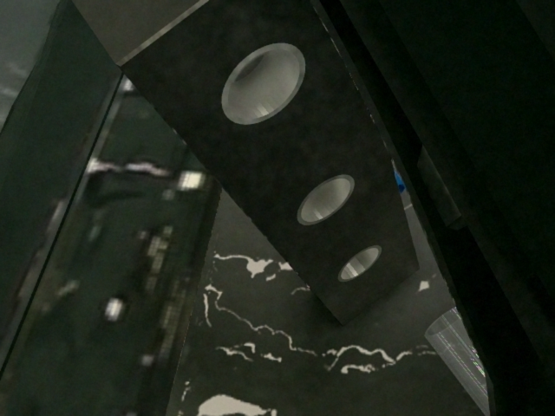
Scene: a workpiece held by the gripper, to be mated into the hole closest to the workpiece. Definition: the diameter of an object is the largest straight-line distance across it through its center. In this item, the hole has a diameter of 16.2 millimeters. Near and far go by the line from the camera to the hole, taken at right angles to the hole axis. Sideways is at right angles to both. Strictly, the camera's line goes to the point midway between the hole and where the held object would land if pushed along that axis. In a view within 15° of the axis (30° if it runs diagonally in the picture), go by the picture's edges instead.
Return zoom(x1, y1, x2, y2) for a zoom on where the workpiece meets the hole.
zoom(225, 86, 555, 416)
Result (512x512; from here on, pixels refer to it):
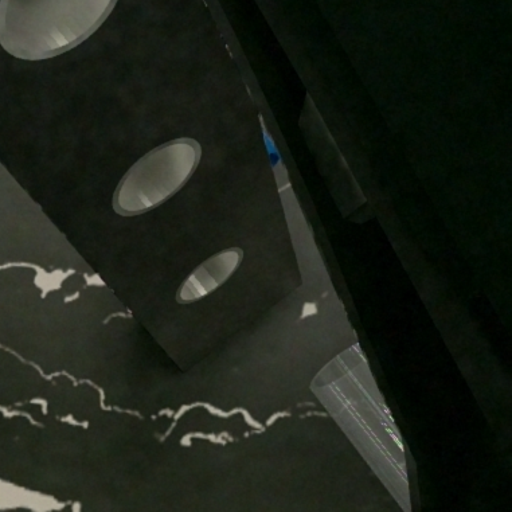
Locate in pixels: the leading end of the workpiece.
(343,364)
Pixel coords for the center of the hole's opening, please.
(157,178)
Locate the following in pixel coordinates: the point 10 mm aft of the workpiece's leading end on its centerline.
(387,420)
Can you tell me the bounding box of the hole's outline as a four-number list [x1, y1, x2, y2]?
[118, 143, 194, 210]
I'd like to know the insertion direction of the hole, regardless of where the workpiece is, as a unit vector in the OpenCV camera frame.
[-0.53, -0.69, 0.49]
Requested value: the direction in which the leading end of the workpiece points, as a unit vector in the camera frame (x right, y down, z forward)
[-0.48, -0.69, 0.53]
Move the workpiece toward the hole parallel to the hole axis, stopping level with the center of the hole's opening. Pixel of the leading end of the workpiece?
(169,160)
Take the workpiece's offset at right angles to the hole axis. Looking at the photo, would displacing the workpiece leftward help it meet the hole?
Yes
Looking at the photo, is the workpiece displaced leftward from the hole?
No
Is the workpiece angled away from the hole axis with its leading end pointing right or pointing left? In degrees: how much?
right, 2°
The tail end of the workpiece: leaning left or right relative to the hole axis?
left
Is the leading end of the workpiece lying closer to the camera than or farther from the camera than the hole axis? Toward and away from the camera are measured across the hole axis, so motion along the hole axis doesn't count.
closer
